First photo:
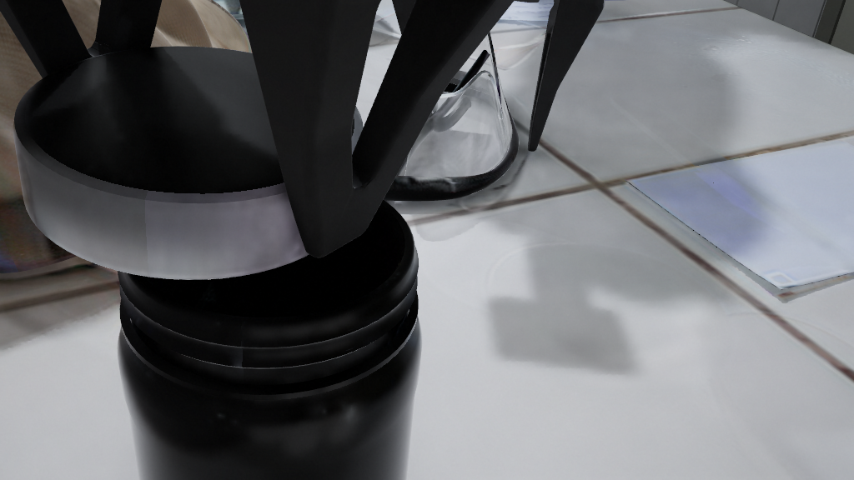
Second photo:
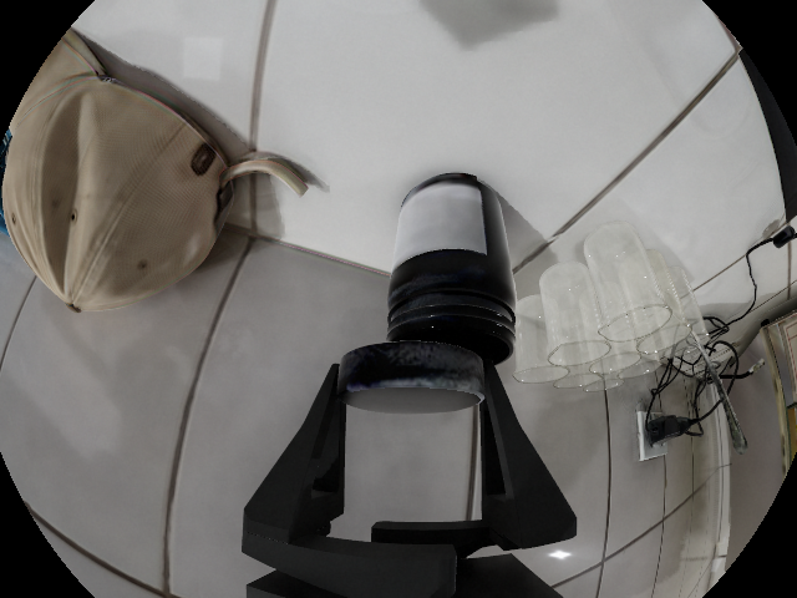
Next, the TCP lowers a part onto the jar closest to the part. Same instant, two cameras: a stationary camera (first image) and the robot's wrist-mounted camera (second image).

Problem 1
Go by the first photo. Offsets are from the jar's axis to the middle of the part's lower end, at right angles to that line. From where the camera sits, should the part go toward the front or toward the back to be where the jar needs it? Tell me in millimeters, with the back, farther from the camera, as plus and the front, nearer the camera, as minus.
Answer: -11.1 mm

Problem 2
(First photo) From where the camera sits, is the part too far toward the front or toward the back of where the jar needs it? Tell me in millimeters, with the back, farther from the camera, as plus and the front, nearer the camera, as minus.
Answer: +11.1 mm

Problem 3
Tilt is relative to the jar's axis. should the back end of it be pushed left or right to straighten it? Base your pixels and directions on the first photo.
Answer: left

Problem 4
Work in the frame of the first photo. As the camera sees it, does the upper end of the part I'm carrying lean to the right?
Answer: Yes

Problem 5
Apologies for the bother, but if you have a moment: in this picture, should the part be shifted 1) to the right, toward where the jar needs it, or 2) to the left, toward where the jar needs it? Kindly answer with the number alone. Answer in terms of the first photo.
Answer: 1

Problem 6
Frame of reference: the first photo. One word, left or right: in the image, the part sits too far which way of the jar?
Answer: left

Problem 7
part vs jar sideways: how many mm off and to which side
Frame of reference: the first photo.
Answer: 14.0 mm, left

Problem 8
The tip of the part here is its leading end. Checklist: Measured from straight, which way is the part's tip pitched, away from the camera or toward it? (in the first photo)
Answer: The tip is pitched 3° away from the camera.

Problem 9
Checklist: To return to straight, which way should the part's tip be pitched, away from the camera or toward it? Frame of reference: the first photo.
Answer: The tip should be pitched 3° toward the camera.
